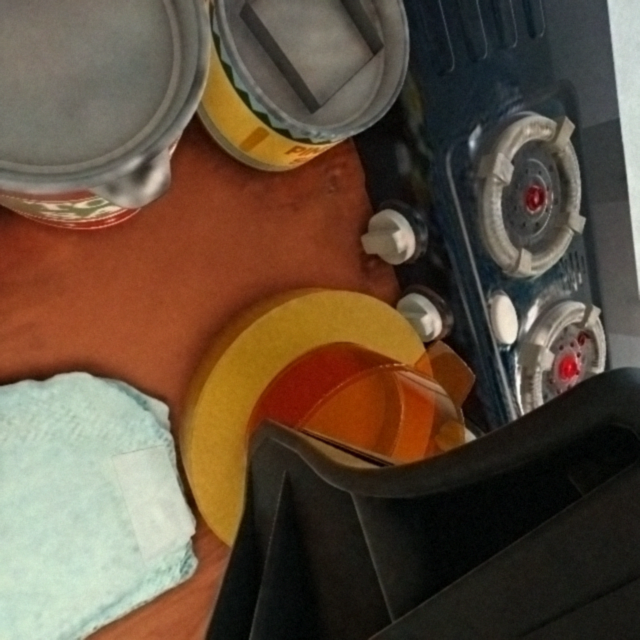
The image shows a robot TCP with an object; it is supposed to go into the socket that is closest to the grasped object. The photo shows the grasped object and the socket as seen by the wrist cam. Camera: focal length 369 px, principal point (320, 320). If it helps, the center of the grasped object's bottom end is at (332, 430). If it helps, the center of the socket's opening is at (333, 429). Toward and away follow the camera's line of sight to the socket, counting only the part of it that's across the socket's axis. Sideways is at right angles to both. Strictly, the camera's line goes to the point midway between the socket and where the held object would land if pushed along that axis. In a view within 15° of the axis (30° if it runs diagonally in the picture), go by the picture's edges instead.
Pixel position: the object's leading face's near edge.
(269, 381)

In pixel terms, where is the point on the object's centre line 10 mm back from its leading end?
(342, 440)

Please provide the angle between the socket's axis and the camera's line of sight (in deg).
39

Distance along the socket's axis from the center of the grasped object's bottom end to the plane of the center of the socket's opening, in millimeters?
9 mm

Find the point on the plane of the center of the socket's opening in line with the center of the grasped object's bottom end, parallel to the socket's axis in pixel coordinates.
(322, 422)

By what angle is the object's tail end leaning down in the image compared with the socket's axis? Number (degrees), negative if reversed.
+5

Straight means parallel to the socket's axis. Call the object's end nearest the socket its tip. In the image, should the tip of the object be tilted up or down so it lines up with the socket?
down

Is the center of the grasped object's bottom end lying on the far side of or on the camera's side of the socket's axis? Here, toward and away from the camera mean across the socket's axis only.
camera's side

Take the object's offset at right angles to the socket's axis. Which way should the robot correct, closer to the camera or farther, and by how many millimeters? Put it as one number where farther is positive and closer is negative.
+8 mm
